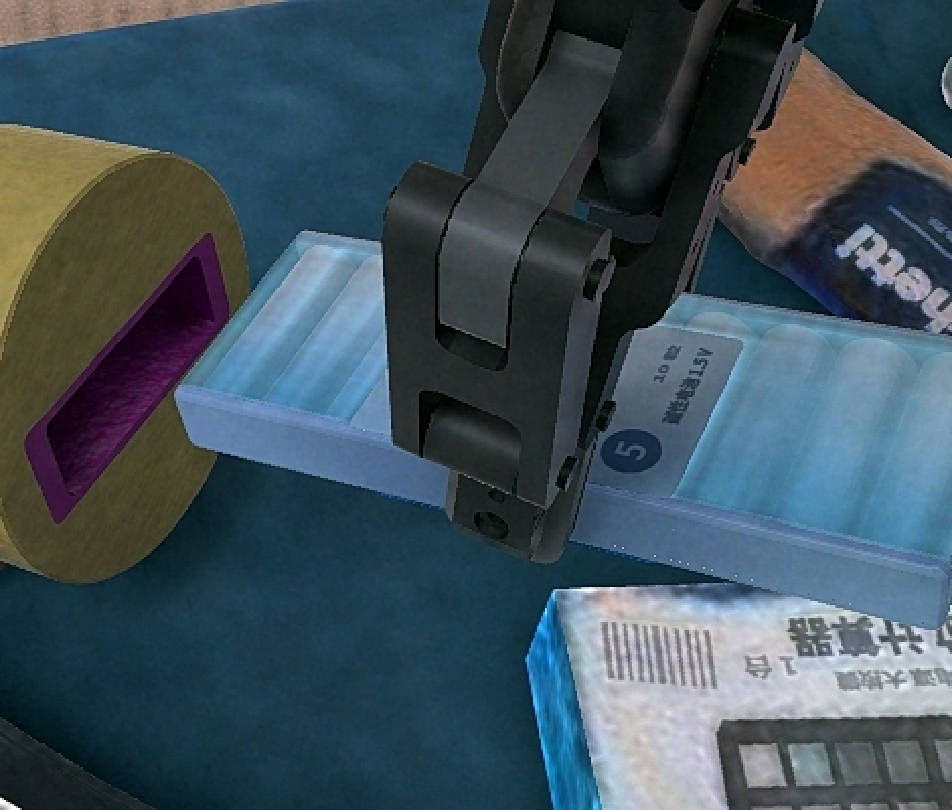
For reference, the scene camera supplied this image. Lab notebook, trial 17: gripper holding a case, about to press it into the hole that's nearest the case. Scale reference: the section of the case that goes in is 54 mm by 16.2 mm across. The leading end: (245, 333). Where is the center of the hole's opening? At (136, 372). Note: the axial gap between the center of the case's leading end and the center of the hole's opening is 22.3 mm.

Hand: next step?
Tilt the case's back end 2° down in the image and 3° away from the camera, pivoting on its leading end. Move the case 13.9 mm down in the image and 2.2 mm toward the camera. Then guide it straight in.
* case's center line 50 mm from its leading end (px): (460, 375)
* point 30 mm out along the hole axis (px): (254, 404)
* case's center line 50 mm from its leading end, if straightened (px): (462, 386)
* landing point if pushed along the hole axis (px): (157, 311)
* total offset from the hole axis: 14.1 mm
